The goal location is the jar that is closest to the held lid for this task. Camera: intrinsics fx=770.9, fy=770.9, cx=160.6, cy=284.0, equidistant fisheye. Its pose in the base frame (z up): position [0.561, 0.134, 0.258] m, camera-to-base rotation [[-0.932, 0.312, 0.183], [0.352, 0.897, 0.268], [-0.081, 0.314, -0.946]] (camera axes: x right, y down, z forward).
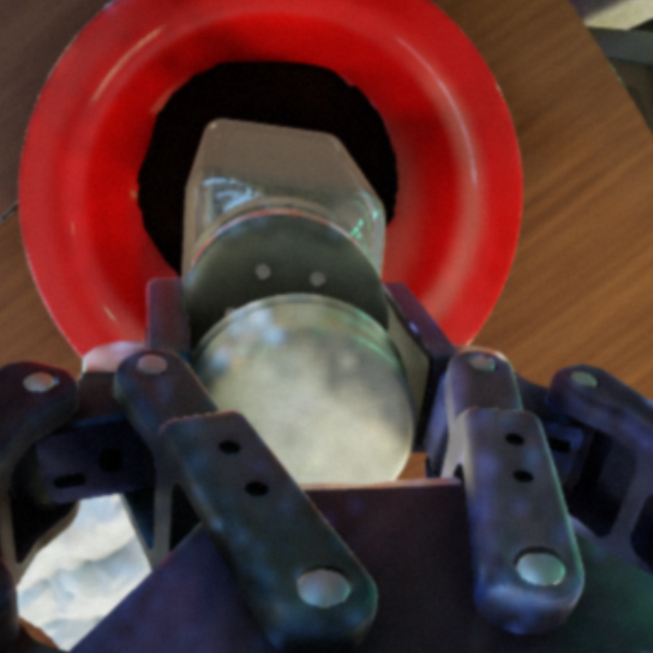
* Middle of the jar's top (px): (286, 323)
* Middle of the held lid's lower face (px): (296, 402)
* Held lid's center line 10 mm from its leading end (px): (305, 431)
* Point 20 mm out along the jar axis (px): (294, 365)
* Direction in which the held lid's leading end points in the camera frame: [-0.01, -0.41, 0.91]
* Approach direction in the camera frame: [0.08, -0.31, 0.95]
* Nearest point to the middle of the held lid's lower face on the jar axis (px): (287, 332)
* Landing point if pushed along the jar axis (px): (294, 391)
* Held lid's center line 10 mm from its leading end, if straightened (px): (300, 426)
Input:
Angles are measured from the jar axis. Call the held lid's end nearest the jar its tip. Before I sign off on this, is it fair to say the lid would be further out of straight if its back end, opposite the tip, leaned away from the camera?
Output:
Yes
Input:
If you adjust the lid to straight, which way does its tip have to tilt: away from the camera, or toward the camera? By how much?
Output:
Away from the camera, 7 degrees
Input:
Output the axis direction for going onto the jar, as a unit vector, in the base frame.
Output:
[0.00, 0.00, -1.00]
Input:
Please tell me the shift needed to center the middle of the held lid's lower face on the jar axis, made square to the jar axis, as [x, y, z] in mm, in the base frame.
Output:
[-2.7, -14.6, 0.0]
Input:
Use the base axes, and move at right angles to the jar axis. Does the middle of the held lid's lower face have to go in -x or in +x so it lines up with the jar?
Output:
-x
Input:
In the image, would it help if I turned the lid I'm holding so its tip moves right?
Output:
Yes
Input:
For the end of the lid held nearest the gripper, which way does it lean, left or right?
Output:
right
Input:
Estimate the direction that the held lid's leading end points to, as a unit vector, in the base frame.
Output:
[0.05, -0.13, -0.99]
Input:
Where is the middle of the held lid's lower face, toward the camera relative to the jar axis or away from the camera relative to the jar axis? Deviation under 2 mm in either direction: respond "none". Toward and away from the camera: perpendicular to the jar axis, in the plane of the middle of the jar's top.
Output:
Away
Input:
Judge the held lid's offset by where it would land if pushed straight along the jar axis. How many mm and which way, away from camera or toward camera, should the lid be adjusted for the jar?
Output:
15 mm toward the camera.
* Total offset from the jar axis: 15 mm
